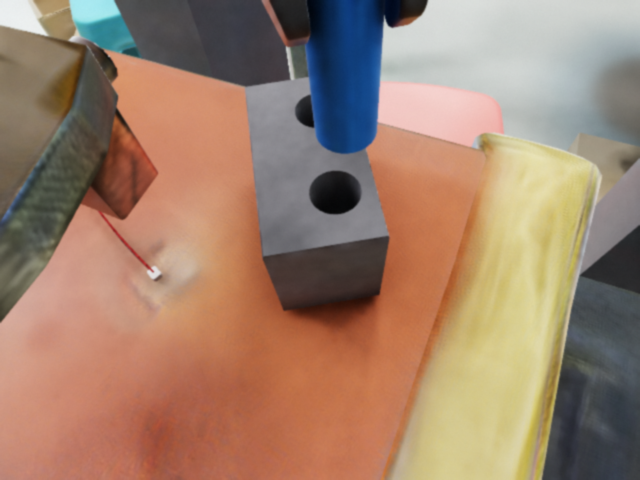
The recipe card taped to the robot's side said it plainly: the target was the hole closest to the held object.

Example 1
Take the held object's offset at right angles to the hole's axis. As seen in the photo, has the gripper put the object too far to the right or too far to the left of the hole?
It has put it too far to the right.
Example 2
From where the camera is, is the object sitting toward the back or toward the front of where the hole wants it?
front
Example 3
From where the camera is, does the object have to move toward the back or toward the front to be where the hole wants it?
back
